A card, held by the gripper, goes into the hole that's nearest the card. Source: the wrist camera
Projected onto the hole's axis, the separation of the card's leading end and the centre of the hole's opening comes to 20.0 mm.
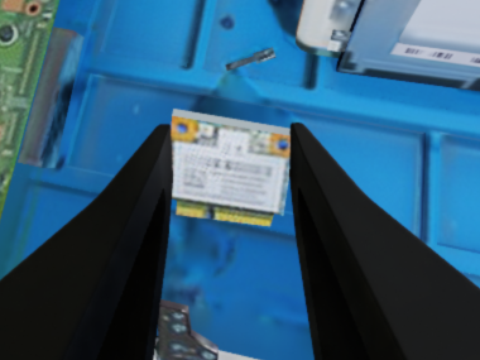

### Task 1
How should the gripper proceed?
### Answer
Tilt the card's back end 3.2° to the left and 35.4° toward the top of the picture, pivoting on its leading end. Shift the card 2.4 mm to the right and 4.0 mm toward the top of the picture. Then slide it straight in.
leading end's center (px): [228, 165]
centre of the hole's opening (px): [241, 150]
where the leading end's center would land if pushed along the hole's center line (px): [233, 163]
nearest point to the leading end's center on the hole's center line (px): [237, 149]
